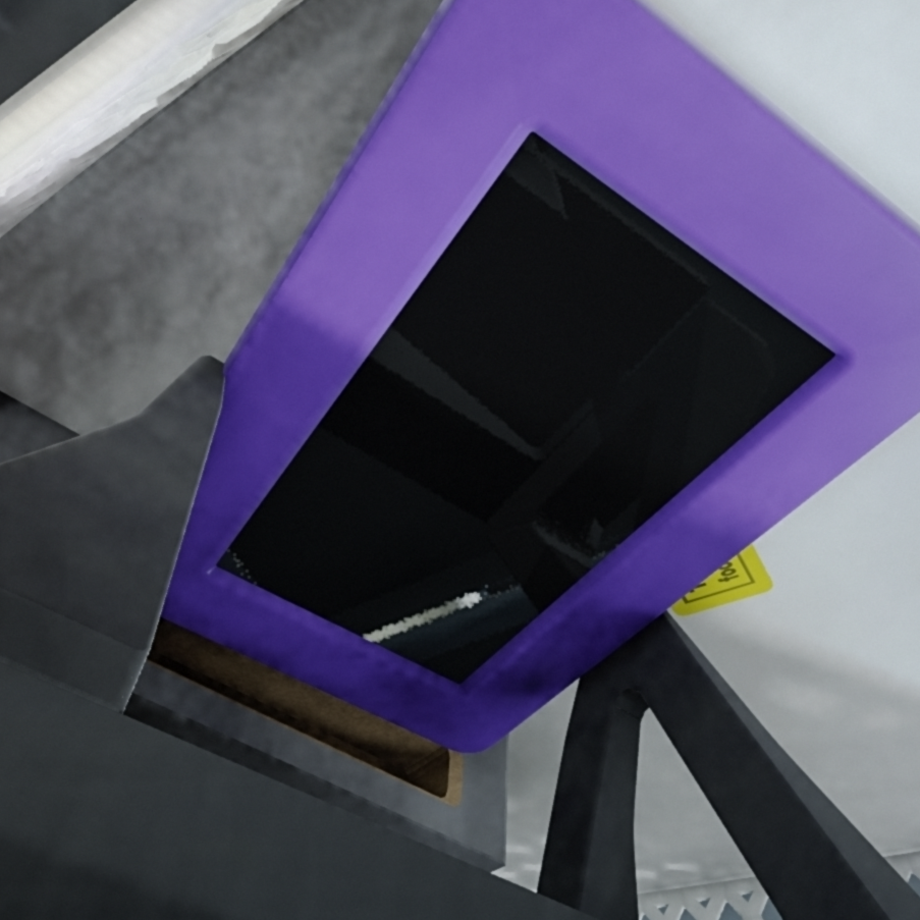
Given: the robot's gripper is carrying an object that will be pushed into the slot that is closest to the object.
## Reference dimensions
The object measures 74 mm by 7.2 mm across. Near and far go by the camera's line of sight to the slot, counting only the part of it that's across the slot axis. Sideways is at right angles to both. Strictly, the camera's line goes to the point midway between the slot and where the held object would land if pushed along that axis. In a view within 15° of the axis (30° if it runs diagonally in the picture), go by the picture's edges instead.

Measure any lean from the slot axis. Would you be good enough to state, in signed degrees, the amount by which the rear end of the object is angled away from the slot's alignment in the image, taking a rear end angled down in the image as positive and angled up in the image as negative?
-5°
